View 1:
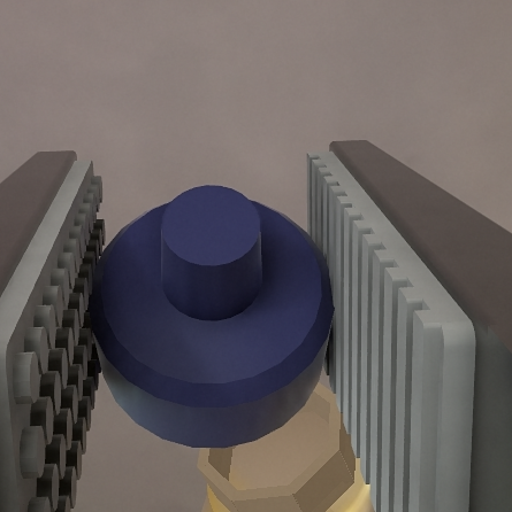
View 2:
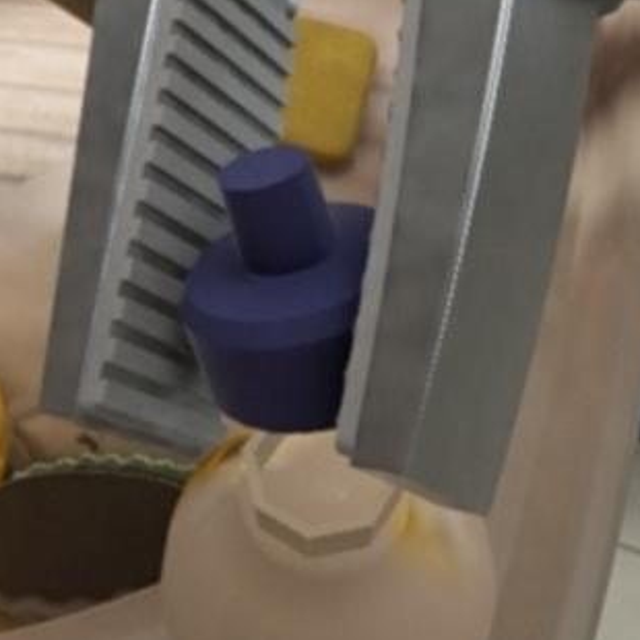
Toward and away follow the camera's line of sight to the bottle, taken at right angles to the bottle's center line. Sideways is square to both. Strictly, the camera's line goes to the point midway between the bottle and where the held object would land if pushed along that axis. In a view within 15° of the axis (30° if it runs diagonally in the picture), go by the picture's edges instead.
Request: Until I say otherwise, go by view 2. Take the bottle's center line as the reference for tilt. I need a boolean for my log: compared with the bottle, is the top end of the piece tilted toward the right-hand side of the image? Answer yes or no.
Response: no

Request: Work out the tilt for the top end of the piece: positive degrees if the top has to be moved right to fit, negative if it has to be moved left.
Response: +10°

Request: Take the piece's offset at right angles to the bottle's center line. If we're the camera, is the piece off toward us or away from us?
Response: away from us

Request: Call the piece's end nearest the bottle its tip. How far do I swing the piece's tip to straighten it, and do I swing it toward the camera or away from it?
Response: 24°, away from the camera

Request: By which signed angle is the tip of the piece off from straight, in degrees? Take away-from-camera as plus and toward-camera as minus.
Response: -24°

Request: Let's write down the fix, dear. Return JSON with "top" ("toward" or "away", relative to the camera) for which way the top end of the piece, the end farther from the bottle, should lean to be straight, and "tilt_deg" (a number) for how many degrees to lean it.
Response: {"top": "toward", "tilt_deg": 24}

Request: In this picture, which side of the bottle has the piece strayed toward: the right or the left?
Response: It has strayed toward the right.
